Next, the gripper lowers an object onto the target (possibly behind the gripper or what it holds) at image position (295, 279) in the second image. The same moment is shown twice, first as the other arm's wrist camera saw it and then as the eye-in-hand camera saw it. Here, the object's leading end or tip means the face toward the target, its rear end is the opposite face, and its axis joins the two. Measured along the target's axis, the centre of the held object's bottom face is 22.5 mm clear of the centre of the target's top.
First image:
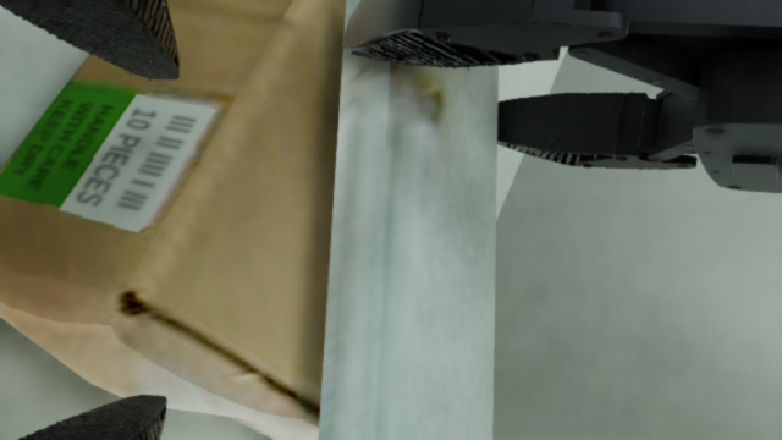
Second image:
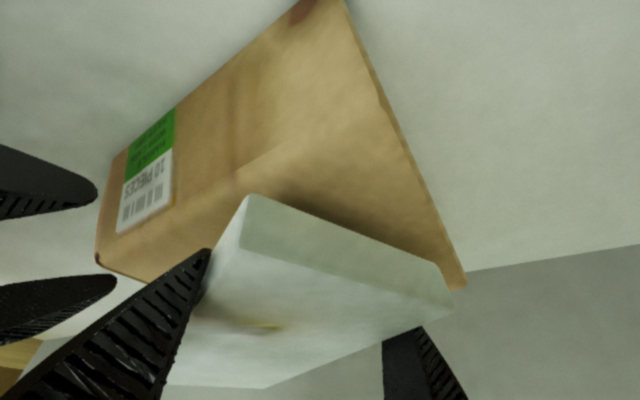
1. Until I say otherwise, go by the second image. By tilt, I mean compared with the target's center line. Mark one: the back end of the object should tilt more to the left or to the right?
left
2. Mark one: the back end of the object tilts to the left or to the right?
right
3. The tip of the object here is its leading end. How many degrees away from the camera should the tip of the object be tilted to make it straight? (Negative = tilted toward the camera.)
-2°
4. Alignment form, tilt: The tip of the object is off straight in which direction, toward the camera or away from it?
The tip is off straight by 2° away from the camera.
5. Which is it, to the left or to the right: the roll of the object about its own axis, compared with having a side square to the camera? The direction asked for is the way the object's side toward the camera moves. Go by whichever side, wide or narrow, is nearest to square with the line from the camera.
Right
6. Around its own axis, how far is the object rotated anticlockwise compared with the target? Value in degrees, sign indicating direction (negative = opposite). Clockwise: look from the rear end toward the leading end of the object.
24
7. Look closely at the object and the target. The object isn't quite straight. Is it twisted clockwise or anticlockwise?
anticlockwise
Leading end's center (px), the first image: (401, 223)
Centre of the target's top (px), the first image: (379, 212)
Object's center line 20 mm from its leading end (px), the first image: (445, 220)
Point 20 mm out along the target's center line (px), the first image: (418, 211)
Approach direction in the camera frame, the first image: [-0.82, 0.02, 0.57]
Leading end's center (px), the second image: (263, 314)
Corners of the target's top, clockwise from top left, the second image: (95, 267), (379, 112), (466, 289), (269, 331)
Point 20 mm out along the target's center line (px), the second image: (293, 310)
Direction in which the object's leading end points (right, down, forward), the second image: [-0.04, -0.71, 0.70]
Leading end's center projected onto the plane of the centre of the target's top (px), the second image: (268, 278)
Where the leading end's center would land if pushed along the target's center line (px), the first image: (356, 224)
